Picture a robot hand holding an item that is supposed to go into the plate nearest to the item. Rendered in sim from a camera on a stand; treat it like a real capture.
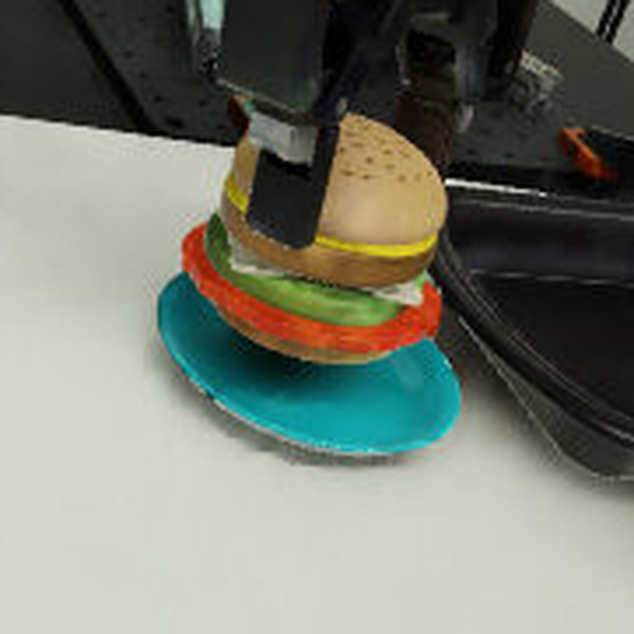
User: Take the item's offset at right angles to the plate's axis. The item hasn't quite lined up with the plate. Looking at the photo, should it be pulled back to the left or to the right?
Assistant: It should be pulled back to the right.

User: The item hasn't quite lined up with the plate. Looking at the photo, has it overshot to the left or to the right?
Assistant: It has overshot to the left.

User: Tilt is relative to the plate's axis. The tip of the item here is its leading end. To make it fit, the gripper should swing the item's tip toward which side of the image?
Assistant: Left

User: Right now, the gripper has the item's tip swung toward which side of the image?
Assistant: Right

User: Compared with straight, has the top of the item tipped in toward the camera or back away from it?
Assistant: It has tipped 2.8 degrees back away from the camera.

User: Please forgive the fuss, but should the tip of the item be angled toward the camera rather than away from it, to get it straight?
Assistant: No

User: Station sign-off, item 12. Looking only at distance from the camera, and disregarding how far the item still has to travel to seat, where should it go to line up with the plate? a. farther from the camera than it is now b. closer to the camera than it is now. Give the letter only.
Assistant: b

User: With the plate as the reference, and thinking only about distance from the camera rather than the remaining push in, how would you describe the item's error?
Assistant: Further from the camera than the target

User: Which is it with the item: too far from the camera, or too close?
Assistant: Too far from the camera, 3.5 mm.
